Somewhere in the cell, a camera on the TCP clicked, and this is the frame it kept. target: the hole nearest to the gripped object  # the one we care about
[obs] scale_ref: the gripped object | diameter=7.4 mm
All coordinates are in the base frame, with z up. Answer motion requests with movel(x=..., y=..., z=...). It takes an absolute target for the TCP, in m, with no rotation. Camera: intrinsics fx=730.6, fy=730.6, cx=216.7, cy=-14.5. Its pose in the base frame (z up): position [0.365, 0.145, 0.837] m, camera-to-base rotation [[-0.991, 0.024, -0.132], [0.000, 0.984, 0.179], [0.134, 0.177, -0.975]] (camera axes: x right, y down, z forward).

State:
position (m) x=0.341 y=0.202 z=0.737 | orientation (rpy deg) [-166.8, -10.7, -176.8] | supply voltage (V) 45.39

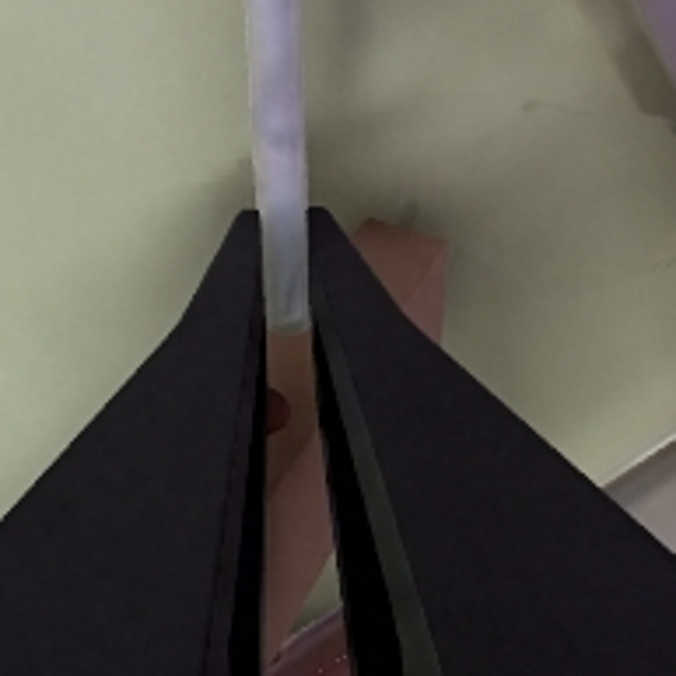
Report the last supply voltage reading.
45.39 V
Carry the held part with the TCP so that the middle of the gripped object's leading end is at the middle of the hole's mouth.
movel(x=0.346, y=0.217, z=0.736)
